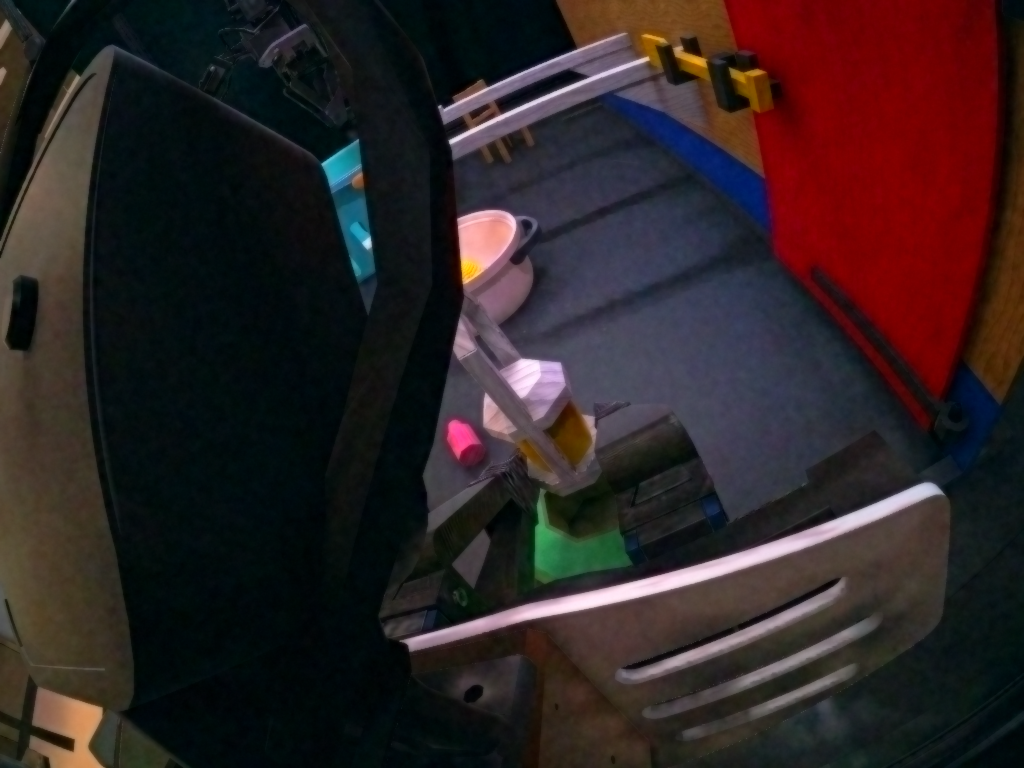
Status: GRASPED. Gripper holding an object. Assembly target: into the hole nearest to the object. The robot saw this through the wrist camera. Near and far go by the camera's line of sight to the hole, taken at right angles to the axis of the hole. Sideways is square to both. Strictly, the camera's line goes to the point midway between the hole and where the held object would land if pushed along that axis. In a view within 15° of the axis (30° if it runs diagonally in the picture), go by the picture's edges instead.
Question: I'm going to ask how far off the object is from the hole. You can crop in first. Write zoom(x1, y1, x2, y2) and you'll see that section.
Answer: zoom(440, 290, 740, 590)
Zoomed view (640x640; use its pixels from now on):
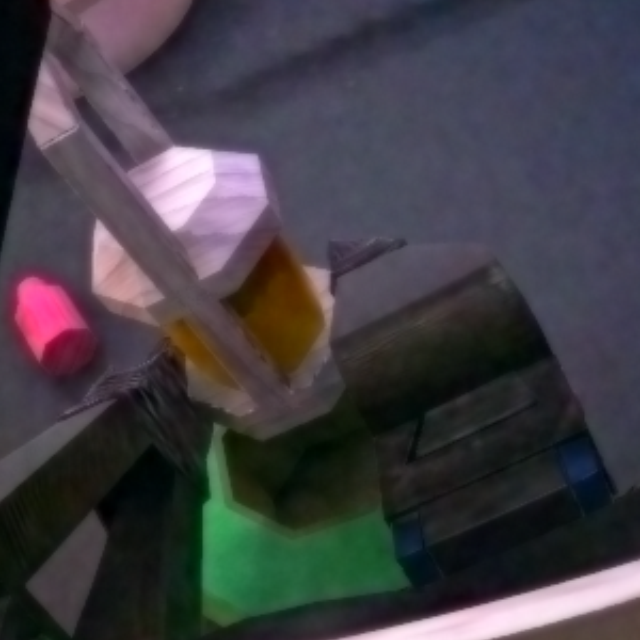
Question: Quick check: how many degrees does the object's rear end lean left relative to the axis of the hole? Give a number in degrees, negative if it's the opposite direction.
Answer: 4
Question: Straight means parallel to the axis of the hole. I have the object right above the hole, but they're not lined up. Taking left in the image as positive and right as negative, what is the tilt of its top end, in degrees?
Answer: 4°
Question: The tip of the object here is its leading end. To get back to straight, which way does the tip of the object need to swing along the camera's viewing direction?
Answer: Away from the camera
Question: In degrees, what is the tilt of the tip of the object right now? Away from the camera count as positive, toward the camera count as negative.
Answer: -10°
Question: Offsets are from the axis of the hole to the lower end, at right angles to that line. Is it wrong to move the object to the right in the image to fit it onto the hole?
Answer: Yes
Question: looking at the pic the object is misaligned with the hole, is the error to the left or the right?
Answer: to the right
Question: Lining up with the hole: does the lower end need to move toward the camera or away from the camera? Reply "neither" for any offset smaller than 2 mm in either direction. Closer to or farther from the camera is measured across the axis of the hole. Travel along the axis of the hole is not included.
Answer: away
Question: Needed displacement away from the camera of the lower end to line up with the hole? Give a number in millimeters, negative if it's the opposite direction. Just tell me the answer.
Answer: 2.9
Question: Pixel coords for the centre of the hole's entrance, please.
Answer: (311, 438)
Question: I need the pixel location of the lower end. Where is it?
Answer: (284, 361)
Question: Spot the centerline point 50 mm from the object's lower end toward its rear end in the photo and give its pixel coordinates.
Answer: (125, 159)
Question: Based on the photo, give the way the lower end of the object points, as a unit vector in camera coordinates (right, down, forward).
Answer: [0.53, 0.67, 0.52]
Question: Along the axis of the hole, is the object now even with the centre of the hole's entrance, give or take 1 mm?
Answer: no
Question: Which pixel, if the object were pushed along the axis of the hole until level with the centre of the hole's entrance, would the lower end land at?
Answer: (333, 439)
